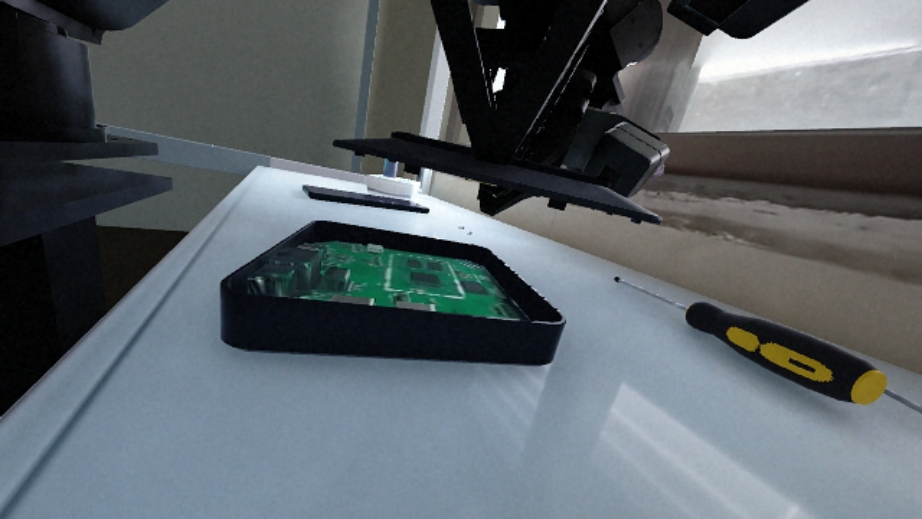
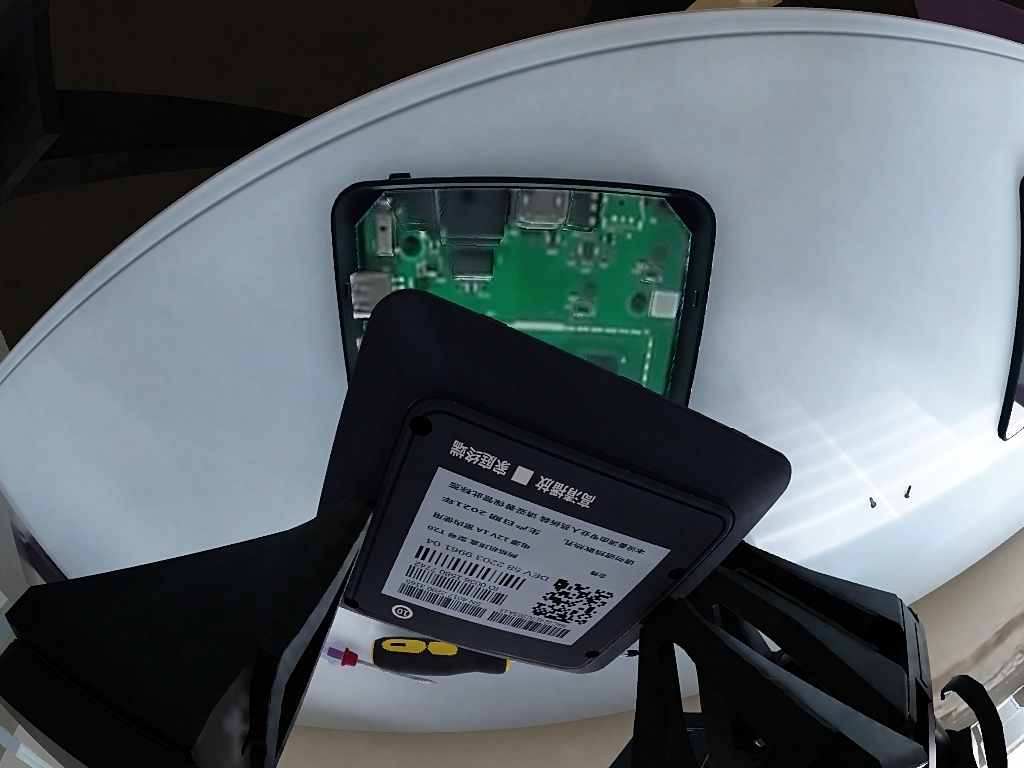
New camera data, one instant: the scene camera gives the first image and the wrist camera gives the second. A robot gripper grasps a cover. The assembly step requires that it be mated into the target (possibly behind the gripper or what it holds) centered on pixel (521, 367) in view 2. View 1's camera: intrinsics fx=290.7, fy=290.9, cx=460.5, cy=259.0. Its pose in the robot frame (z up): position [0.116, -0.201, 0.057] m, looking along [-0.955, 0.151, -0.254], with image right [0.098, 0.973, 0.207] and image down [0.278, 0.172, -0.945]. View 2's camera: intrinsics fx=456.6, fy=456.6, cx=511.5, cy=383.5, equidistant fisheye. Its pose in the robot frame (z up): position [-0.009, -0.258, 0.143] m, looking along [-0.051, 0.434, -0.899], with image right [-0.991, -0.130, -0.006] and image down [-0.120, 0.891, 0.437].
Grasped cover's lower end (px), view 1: (495, 189)
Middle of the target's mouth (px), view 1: (411, 258)
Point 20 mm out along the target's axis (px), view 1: (418, 216)
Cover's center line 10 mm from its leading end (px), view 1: (500, 167)
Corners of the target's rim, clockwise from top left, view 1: (211, 290), (317, 219), (485, 246), (573, 324)
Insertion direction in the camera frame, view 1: [-0.21, 0.94, 0.25]
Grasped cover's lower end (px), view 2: (523, 542)
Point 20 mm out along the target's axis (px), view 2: (522, 398)
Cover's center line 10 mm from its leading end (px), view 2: (522, 571)
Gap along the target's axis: 39.2 mm
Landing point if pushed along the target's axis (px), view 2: (521, 458)
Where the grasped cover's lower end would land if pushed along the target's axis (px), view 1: (476, 266)
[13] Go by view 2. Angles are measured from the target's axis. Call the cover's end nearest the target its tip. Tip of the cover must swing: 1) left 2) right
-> 1
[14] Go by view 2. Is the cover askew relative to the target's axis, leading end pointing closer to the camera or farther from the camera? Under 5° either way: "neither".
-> neither
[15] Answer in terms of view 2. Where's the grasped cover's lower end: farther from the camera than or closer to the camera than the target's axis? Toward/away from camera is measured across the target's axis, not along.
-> Farther
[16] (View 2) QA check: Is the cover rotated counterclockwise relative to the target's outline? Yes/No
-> No
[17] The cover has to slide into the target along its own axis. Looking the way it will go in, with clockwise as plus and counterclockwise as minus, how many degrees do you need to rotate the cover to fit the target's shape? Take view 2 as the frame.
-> -23.3°
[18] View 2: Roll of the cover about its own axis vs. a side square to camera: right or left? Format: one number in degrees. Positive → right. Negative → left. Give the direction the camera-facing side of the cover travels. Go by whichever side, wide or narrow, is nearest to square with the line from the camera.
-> 24.1
